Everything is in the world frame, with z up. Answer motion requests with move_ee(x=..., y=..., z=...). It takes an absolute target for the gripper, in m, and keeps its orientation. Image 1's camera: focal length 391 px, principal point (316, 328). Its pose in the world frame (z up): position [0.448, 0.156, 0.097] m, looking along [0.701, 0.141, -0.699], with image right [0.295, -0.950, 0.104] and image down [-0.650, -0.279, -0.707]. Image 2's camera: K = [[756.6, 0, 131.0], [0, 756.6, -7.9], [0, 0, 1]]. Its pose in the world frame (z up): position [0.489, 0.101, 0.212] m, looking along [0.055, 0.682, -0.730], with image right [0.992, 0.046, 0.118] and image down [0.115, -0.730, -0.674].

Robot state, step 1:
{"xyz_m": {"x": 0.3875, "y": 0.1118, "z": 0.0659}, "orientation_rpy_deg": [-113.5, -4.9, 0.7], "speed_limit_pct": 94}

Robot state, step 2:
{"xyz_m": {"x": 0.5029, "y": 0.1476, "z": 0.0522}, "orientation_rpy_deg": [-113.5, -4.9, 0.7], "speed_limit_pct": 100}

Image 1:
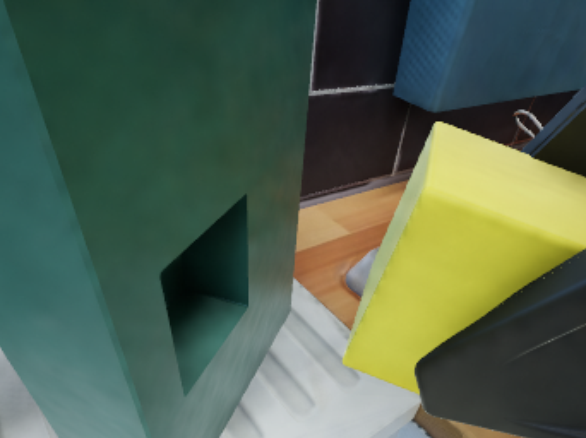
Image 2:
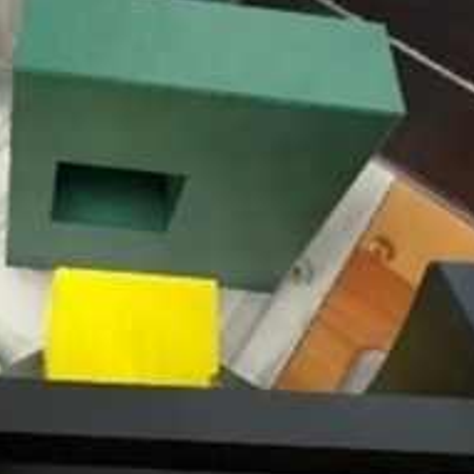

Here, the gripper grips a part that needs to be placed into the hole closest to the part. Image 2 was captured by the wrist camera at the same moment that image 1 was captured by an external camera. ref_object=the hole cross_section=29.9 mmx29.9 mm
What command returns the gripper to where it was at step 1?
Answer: move_ee(x=0.3875, y=0.1118, z=0.0659)
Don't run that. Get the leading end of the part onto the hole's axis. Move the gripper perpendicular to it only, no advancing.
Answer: move_ee(x=0.5010, y=0.1476, z=0.0324)
